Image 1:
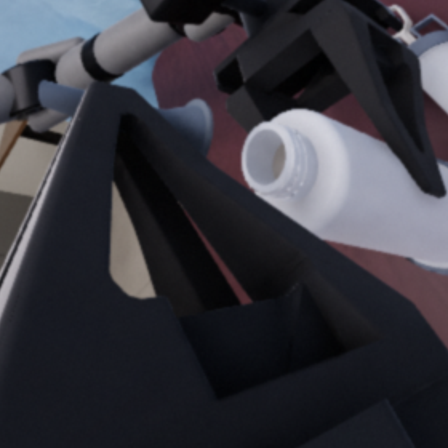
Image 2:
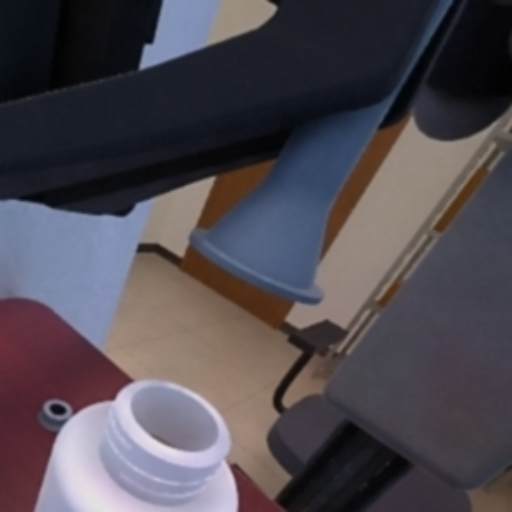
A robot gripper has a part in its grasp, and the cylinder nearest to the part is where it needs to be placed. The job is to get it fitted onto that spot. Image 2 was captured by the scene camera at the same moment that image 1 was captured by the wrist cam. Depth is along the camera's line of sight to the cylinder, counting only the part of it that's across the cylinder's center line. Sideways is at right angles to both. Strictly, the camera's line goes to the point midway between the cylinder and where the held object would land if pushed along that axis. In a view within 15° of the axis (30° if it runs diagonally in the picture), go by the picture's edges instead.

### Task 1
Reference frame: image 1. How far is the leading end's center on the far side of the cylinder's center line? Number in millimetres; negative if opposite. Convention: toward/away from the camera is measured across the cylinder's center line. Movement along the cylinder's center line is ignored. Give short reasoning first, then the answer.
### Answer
Image 1: leading end at [192, 134], cylinder at [264, 156]
Image 2: leading end at [253, 267], cylinder at [175, 416]
Let g be the gap along the axis, d the offset away from image 1's camera, and s the offset downward in image 1
s ≈ 0.5 mm
In image 1 it looks 22.6 mm out along the axis: 0.7 g + 0.72 d = 22.6
In image 2 it looks 0.1 mm across the axis (right is positive): 0.96 d - 0.27 s = 0.1
Solving: g = 32.0 mm, d = 0.2 mm
So: 0.2
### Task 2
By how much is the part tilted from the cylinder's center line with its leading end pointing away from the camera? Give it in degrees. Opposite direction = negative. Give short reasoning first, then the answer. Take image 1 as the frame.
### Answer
If it were straight, the part would be seen about 56° from end-on
It's seen about 59° from end-on
Its back end leans 59 - 56 = 3° further from the camera, so its leading end points nearer to the camera
So: -3
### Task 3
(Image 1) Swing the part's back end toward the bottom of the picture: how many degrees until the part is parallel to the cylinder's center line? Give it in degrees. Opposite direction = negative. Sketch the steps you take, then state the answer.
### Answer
Leading end at [192, 134]
30 mm back along its center line: [104, 110]
If it were straight, that would be at [107, 107]
The difference has a component of 3.6 px toward the bottom of the picture
At about 3.71 px/mm, that's 3.6 / 3.71 = 1.0 mm
Its back end leans asin(1.0 / 30) = 2° that way, so its leading end points toward the top of the picture
So: -2
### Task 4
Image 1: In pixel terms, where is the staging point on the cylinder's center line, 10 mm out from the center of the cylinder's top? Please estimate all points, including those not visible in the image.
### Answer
[244, 149]
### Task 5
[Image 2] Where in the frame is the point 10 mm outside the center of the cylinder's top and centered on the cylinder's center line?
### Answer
[195, 377]
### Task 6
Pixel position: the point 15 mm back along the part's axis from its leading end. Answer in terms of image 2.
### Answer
[313, 165]
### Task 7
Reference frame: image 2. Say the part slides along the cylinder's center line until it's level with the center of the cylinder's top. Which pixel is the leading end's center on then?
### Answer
[176, 414]
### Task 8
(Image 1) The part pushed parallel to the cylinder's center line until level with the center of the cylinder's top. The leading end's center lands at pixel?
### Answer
[263, 157]
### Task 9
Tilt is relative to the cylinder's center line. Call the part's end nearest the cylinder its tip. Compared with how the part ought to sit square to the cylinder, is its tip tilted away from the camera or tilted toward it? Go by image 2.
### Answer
Toward it
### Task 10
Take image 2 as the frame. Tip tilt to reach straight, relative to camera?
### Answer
3° away from the camera.
